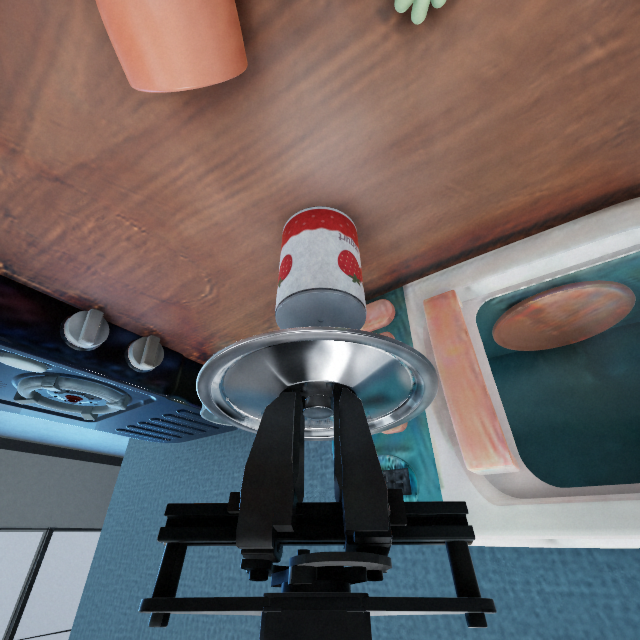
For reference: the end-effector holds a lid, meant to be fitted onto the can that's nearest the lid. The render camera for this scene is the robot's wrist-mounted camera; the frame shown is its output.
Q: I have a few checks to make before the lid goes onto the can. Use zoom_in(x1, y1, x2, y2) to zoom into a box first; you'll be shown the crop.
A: zoom_in(120, 180, 440, 500)
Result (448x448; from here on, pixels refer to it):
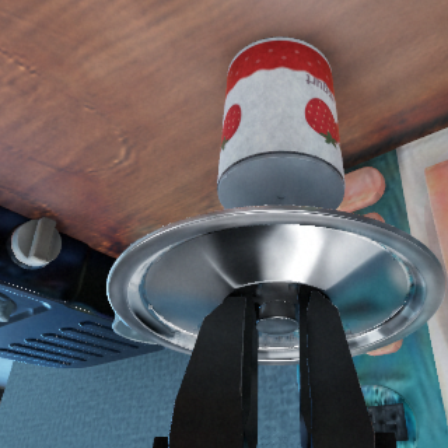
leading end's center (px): (277, 297)
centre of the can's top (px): (281, 197)
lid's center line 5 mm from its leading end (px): (277, 312)
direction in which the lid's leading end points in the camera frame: [-0.01, -0.77, 0.63]
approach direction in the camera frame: [-0.01, -0.83, 0.55]
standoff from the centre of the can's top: 36.4 mm
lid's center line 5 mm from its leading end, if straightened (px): (277, 313)
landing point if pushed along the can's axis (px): (276, 198)
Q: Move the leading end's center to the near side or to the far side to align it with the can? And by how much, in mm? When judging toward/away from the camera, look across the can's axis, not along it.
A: 0.8 mm to the near side
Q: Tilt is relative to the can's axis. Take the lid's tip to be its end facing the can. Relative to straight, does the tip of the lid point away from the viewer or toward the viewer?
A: away
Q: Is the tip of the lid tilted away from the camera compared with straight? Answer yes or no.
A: yes
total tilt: 6°
